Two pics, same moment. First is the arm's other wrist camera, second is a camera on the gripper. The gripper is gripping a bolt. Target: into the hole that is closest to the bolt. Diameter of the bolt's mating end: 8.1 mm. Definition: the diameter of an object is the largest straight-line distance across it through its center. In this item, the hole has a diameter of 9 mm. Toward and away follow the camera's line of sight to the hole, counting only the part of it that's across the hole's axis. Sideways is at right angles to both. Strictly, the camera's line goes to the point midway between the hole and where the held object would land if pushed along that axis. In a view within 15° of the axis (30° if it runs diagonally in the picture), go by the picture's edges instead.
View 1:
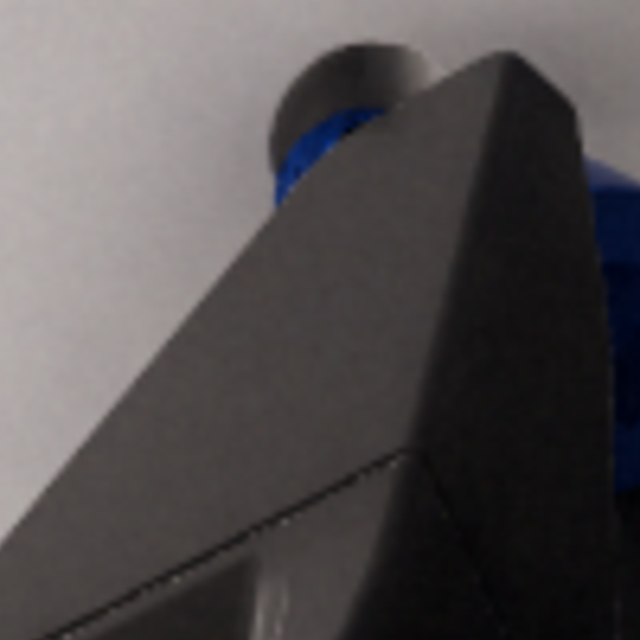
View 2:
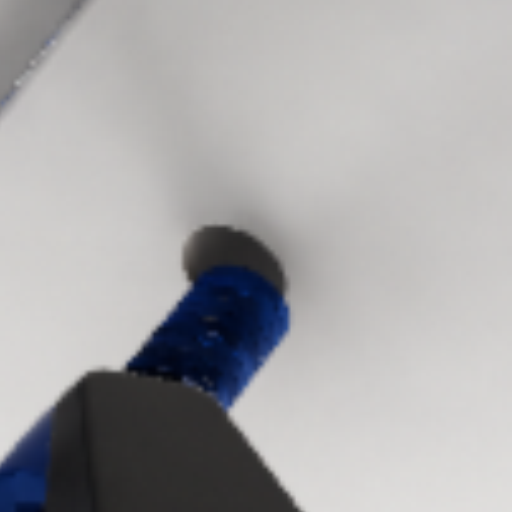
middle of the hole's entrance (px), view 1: (367, 139)
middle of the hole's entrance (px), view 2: (232, 272)
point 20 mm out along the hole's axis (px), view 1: (517, 265)
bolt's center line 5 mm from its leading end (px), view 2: (214, 341)
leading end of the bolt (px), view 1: (355, 191)
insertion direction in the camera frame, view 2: [0.38, -0.53, 0.76]
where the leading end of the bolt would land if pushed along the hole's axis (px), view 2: (255, 287)
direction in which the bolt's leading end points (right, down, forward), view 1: [-0.37, -0.11, 0.92]
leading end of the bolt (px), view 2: (244, 303)
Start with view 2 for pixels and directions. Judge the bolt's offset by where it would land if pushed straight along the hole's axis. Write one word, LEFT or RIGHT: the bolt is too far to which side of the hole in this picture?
RIGHT
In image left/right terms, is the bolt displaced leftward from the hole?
No
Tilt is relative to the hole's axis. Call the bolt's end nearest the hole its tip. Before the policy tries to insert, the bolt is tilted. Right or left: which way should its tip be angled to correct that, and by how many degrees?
Left, 4 degrees
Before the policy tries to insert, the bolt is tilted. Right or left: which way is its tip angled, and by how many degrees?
Right, 4 degrees
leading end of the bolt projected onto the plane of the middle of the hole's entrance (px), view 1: (341, 178)
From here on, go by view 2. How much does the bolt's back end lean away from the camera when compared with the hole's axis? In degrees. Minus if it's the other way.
0
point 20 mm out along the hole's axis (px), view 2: (119, 440)
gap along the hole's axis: 2.1 mm
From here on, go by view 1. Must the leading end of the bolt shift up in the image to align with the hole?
yes
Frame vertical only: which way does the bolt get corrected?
Toward the top
